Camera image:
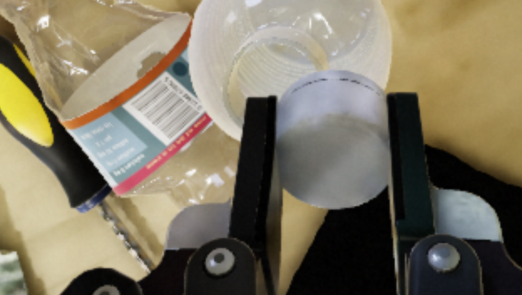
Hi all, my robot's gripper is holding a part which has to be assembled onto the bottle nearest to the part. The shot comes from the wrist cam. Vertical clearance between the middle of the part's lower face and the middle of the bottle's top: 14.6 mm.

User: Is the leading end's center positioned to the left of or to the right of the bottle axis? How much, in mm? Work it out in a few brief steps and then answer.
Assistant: Leading end at [334, 117], bottle at [273, 89]
Gap along the axis ≈ 14.6 mm
Pushed straight on, it lands at [336, 101]
Its miss has a component of 62.0 px to the right
Scale that way ≈ 4.09 px/mm
Offset = 62.0 / 4.09 = 15.2 mm
Final answer: right, 15.2 mm

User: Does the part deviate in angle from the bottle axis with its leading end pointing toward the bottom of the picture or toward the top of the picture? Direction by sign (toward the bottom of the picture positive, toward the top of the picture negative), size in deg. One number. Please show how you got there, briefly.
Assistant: Leading end at [334, 117]
10 mm back along its center line: [333, 147]
If it were straight, that would be at [334, 130]
The difference has a component of 17.7 px toward the bottom of the picture
At about 4.66 px/mm, that's 17.7 / 4.66 = 3.8 mm
Its back end leans asin(3.8 / 10) = 22° that way, so its leading end points toward the top of the picture
Final answer: -22
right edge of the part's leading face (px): [394, 118]
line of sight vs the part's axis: 38°
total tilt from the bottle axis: 22°
